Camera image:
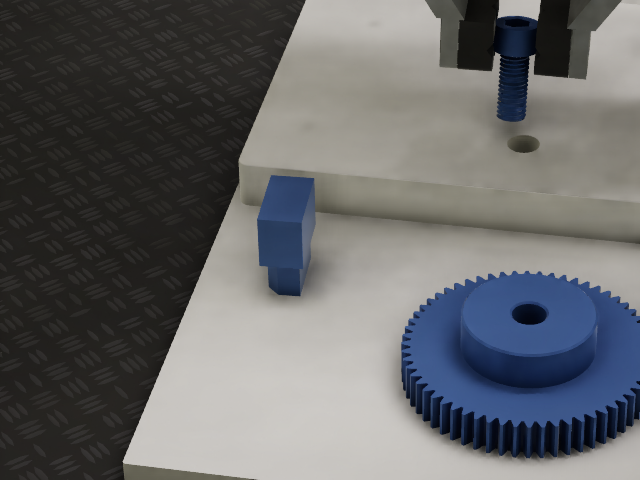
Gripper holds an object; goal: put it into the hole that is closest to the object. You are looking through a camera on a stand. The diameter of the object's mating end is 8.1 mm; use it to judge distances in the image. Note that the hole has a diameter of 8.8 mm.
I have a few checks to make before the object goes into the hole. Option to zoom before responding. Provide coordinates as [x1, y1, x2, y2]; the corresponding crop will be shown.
[380, 0, 590, 210]
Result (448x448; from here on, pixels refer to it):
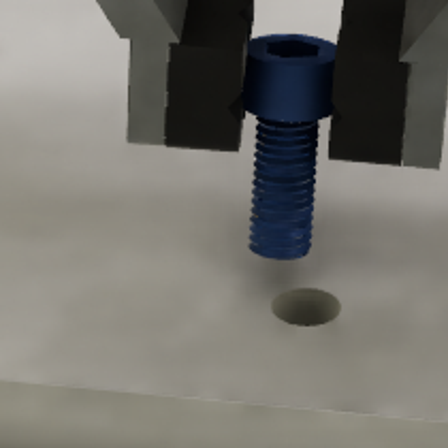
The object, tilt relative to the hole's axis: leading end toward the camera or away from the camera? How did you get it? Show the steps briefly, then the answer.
If it were straight, the object would be seen about 58° from end-on
It's seen about 69° from end-on
Its top leans 69 - 58 = 11° away from the camera, so its leading end points toward the camera
=> toward
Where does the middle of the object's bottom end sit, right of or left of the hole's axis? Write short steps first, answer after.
Leading end at (279, 249), hole at (305, 306)
Gap along the axis ≈ 3.9 mm
Pushed straight in, it lands at (278, 275)
Its miss has a component of 28.0 px left
Scale that way ≈ 7.69 px/mm
Offset = 28.0 / 7.69 = 3.6 mm
=> left
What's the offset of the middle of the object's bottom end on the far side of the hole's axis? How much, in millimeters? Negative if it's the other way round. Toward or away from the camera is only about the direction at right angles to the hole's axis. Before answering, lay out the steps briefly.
Leading end at (279, 249), hole at (305, 306)
Gap along the axis ≈ 3.9 mm
Pushed straight in, it lands at (278, 275)
Its miss has a component of 30.4 px away from the camera
Scale that way ≈ 4.16 px/mm
Offset = 30.4 / 4.16 = 7.3 mm
=> 7.3
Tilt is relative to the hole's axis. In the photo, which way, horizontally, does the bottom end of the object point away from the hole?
Left
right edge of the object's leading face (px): (311, 251)
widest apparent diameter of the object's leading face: 64 px
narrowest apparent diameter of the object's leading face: 23 px
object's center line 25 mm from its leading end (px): (291, 68)
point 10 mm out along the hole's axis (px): (308, 240)
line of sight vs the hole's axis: 57 deg
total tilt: 11 deg
